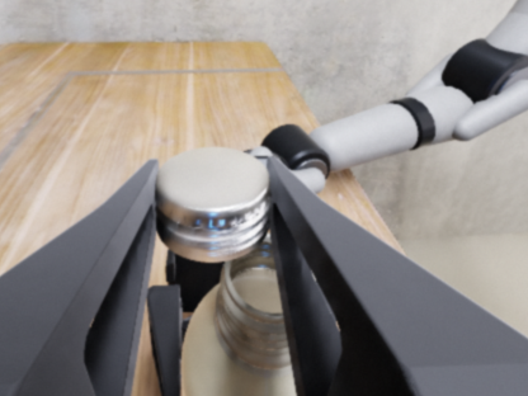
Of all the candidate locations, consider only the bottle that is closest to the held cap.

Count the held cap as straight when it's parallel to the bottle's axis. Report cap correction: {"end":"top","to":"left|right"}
{"end":"top","to":"right"}
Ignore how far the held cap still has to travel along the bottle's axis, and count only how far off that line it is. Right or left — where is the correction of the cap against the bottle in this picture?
Right
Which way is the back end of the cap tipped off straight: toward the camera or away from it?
The back end is tipped away from the camera.
